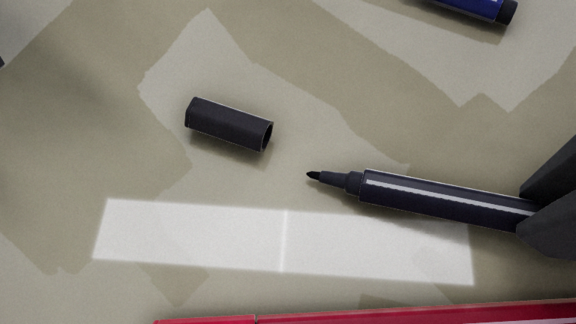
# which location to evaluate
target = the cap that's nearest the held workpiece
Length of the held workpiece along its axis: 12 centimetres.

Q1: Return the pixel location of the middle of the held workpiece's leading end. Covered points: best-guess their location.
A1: [306, 173]
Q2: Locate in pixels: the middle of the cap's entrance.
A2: [267, 136]
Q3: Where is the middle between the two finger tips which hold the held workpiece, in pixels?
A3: [530, 221]
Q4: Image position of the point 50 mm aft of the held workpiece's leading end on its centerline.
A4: [473, 206]
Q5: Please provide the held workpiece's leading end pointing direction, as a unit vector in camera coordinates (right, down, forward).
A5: [-0.96, -0.19, 0.22]
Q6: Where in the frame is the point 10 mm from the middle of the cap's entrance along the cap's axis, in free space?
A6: [296, 146]
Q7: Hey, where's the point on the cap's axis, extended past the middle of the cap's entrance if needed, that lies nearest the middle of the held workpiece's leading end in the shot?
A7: [313, 152]
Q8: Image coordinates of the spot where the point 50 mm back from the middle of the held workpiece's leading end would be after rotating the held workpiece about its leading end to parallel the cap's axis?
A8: [466, 228]
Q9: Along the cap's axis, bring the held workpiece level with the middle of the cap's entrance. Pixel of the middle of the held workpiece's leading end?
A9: [259, 157]
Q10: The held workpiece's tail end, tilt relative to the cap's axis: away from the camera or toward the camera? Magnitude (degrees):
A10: Toward, 2.8 degrees
